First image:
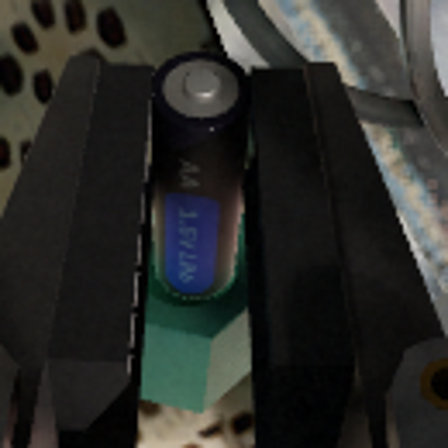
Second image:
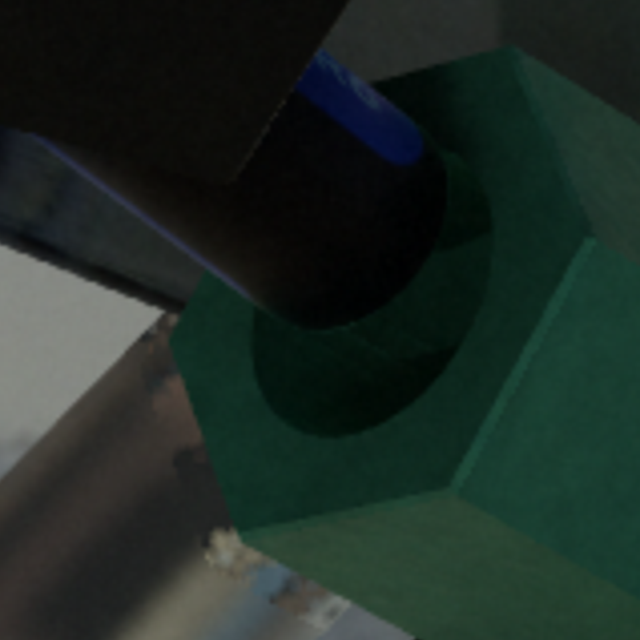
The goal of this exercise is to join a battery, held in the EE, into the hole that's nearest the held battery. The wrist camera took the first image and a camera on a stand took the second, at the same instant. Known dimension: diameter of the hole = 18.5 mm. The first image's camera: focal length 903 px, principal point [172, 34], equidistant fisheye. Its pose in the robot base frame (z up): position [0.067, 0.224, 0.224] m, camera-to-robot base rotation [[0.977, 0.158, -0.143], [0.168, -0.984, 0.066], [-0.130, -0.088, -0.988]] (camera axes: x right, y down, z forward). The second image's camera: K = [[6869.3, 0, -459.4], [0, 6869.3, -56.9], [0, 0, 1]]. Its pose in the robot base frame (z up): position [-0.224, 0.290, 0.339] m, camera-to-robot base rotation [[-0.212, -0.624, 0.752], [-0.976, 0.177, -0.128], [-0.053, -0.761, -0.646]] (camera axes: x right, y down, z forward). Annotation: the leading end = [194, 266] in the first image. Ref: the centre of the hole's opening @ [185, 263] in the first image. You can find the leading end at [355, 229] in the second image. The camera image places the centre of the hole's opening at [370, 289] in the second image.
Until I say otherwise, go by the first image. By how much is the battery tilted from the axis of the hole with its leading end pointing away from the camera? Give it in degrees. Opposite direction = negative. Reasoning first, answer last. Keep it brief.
Leading end at [194, 266]
50 mm back along its center line: [201, 82]
If it were straight, that would be at [210, 56]
The difference has a component of 25.2 px closer to the camera
At about 5.08 px/mm, that's 25.2 / 5.08 = 5.0 mm
Its rear end leans asin(5.0 / 50) = 6° that way, so its leading end points farther from the camera
Answer: 6
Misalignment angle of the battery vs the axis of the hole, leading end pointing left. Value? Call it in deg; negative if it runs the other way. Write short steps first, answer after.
Leading end at [194, 266]
50 mm back along its center line: [201, 82]
If it were straight, that would be at [210, 56]
The difference has a component of 7.8 px left
At about 7.46 px/mm, that's 7.8 / 7.46 = 1.0 mm
Its rear end leans asin(1.0 / 50) = 1° that way, so its leading end points right
Answer: -1
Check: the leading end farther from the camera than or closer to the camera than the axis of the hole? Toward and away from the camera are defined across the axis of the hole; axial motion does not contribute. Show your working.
The first image: leading end at [194, 266], hole at [185, 263]
The second image: leading end at [355, 229], hole at [370, 289]
Let g be the gap along the axis, d the offset away from the first image's camera, and s the offset to the right in the first image
s ≈ 1.6 mm
In the first image it looks -0.4 mm out along the axis: 0.57 g + 0.82 d - 0.01 s = -0.4
In the second image it looks -2.6 mm across the axis (down is positive): 0.96 d - 0.29 s = -2.6
Solving: g = 2.5 mm, d = -2.2 mm
Answer: Closer
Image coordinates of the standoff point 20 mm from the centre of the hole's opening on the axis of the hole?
[190, 194]
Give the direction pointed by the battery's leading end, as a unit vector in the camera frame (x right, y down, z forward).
[0.00, 0.69, 0.72]
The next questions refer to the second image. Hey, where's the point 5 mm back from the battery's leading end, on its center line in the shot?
[305, 189]
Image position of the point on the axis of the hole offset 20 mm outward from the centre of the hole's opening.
[137, 152]
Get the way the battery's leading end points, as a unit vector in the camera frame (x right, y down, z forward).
[0.65, 0.48, 0.59]
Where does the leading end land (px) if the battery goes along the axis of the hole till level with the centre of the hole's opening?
[384, 246]
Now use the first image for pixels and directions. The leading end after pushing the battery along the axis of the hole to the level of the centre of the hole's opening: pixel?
[193, 274]
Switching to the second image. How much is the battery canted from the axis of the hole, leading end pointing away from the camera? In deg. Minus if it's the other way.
3
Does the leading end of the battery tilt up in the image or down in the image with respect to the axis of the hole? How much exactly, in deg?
Down, 5°
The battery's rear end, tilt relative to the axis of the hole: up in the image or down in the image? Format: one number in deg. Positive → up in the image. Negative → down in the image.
5
